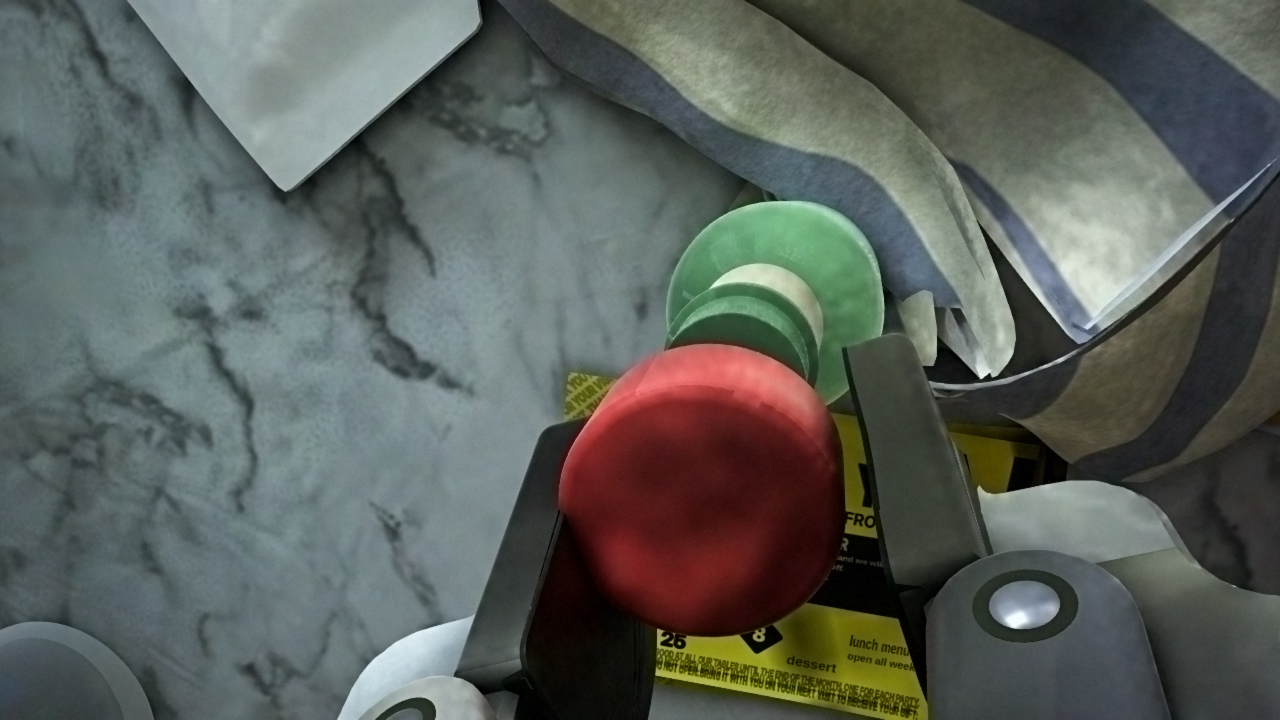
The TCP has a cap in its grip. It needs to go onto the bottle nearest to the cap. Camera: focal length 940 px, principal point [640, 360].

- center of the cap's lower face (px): [712, 462]
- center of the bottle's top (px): [730, 387]
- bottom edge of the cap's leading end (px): [712, 575]
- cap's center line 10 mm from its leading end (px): [701, 505]
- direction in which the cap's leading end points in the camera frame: [0.18, -0.30, 0.94]
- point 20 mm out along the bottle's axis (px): [720, 422]
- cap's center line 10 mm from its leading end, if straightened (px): [704, 493]
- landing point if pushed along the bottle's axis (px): [733, 388]
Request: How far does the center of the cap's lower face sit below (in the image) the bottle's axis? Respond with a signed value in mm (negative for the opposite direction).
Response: 0
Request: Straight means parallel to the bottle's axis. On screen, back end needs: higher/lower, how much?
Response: Higher, 7°
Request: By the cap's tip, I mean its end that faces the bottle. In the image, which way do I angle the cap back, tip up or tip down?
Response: Tip down
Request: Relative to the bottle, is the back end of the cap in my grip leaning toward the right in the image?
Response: No
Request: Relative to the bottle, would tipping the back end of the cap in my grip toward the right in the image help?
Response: Yes
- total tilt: 7°
